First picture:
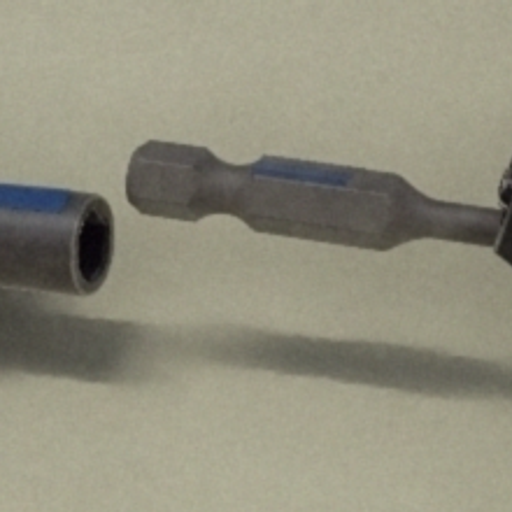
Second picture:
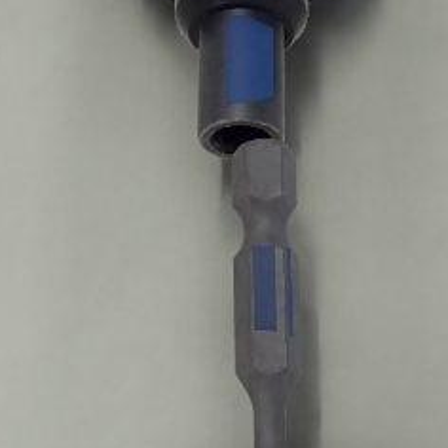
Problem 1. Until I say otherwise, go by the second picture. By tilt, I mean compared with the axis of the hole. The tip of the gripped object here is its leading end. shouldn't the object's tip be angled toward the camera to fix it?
no
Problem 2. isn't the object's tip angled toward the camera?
yes
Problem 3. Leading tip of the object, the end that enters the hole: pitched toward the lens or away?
Toward the lens
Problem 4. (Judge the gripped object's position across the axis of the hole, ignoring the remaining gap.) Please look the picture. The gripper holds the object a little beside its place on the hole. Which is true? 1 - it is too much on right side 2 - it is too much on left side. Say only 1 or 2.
1
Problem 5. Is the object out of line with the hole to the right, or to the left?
right
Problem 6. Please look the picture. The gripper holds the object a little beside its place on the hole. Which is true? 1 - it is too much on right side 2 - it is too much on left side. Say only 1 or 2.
1
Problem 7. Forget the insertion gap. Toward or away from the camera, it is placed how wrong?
Too much toward the camera
